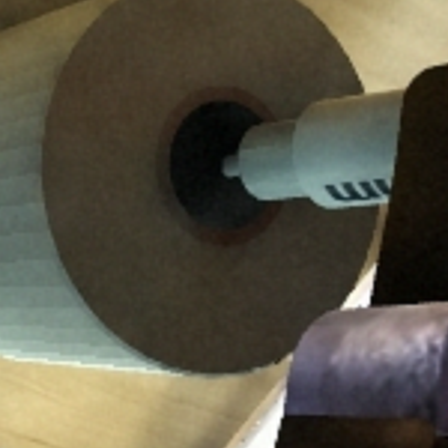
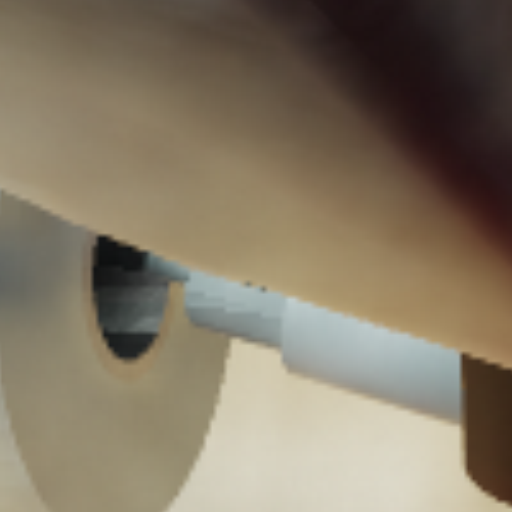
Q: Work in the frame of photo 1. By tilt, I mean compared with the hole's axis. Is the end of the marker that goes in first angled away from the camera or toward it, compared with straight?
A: toward

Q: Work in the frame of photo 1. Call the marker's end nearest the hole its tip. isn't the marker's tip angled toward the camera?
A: yes

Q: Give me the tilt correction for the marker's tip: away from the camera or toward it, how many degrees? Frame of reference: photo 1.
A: Away from the camera, 12.6°

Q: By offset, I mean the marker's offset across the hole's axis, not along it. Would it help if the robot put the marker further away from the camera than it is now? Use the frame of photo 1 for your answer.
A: Yes

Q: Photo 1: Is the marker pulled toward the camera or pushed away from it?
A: pulled

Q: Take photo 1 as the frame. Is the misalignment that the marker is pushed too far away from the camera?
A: No
